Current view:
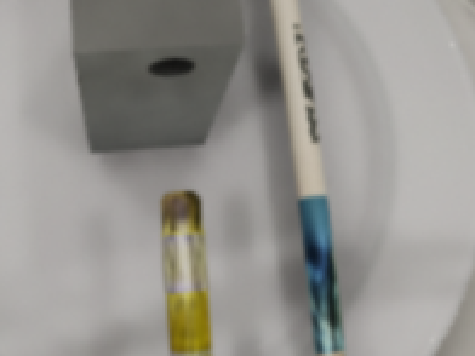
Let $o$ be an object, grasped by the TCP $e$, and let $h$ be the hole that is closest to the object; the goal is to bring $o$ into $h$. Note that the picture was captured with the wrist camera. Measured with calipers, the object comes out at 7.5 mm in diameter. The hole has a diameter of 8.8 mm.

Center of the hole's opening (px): [171, 67]
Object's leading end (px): [180, 193]
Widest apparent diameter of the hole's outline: 48 px
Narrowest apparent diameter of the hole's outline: 18 px
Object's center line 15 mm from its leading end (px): [186, 280]
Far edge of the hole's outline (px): [172, 76]
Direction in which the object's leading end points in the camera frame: [-0.07, -1.00, -0.02]
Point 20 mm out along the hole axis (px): [181, 169]
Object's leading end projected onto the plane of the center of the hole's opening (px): [166, 56]
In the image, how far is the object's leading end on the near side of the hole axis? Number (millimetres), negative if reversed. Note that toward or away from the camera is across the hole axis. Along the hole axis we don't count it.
5.4
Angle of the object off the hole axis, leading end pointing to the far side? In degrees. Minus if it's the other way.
-6
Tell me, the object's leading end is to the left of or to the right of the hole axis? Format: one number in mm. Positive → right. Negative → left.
-0.7
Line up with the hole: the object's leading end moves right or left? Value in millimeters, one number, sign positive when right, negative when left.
0.7
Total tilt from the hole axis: 7°
